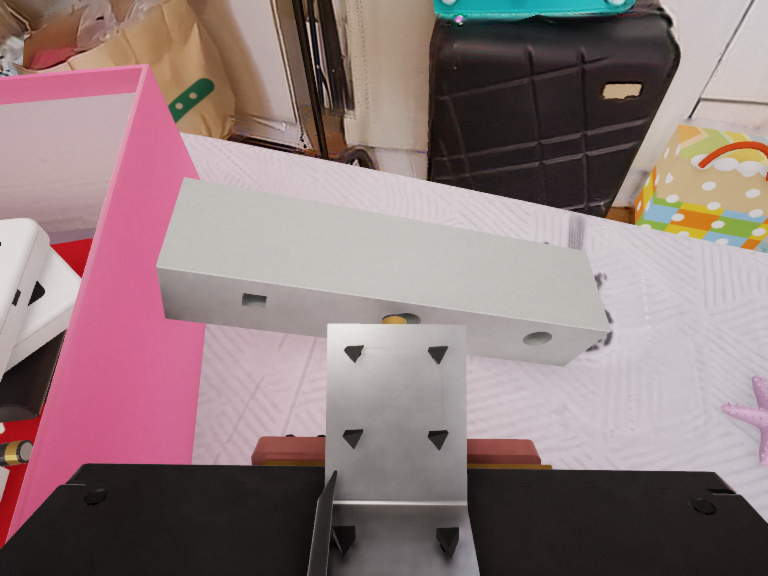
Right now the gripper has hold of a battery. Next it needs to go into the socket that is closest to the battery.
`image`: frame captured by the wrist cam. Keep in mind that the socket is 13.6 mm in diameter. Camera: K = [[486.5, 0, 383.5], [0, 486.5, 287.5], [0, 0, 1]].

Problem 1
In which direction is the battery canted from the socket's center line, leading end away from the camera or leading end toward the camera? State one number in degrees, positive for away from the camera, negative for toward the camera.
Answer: -3
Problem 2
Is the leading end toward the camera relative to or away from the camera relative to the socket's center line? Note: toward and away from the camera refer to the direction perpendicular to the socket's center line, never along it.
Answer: Toward
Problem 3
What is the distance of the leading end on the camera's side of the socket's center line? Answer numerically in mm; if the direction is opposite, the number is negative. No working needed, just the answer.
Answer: 9.8
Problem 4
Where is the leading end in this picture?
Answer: (394, 319)
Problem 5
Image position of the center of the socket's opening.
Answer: (405, 321)
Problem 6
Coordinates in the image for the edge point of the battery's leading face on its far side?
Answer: (394, 325)
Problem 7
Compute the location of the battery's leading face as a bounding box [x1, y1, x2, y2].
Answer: [381, 313, 406, 325]
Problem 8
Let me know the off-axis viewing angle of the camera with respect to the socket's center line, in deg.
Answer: 59°
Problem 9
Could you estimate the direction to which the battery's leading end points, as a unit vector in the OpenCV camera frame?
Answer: [0.00, -0.85, 0.53]
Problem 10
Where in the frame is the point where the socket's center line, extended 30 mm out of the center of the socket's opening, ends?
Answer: (408, 384)
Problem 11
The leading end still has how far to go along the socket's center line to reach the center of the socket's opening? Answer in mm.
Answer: 4.8 mm
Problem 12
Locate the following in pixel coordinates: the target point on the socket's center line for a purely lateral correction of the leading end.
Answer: (405, 330)
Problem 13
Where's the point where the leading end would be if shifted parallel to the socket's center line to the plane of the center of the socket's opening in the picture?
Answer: (393, 309)
